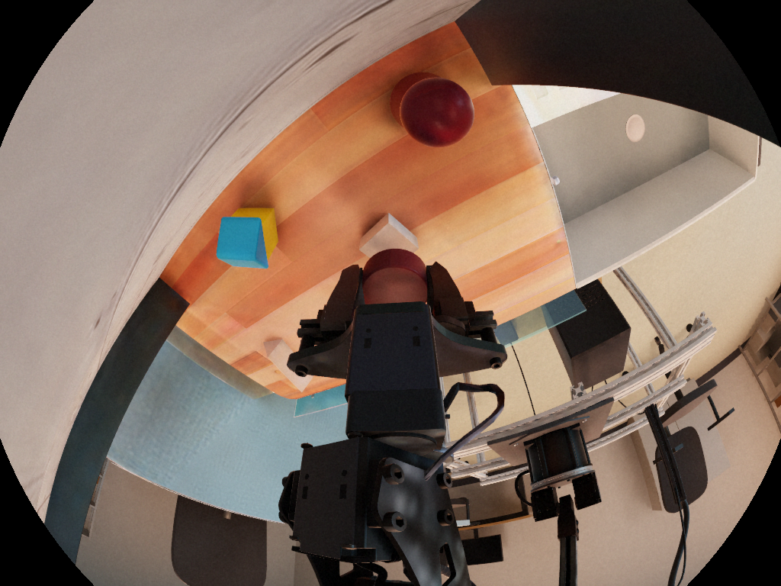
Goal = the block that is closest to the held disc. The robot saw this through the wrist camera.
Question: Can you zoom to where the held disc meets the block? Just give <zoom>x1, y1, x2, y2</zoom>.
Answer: <zoom>340, 190, 460, 310</zoom>
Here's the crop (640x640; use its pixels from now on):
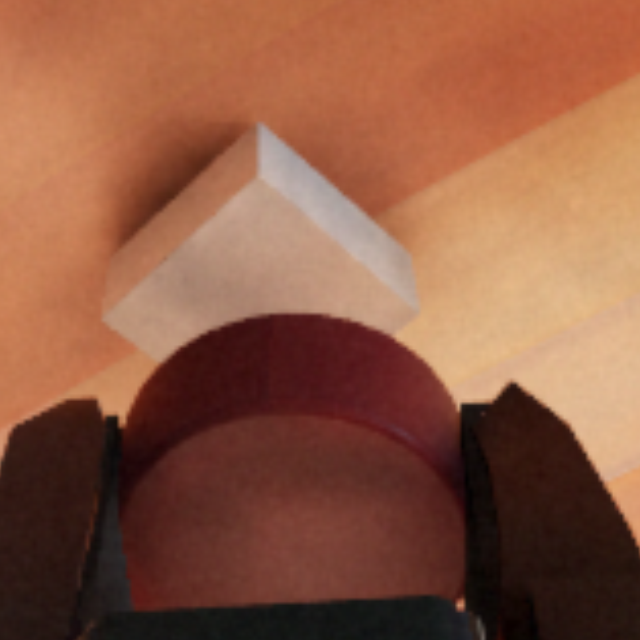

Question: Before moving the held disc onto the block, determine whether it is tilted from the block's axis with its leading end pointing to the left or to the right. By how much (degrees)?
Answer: Right, 0.6 degrees

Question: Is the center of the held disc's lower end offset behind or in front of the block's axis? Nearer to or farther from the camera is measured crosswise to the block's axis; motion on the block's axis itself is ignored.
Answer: Behind

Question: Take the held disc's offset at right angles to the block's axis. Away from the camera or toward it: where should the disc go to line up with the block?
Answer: Toward it

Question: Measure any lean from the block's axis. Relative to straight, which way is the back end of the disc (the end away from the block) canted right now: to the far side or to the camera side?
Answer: Camera side

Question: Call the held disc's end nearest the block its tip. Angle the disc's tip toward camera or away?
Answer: toward

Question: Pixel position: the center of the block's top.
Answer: (260, 316)

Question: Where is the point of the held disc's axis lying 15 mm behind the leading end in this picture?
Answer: (294, 540)

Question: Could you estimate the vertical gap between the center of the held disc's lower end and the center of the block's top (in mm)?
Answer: 25.7 mm

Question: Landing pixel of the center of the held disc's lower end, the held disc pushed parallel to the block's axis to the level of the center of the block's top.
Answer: (289, 334)
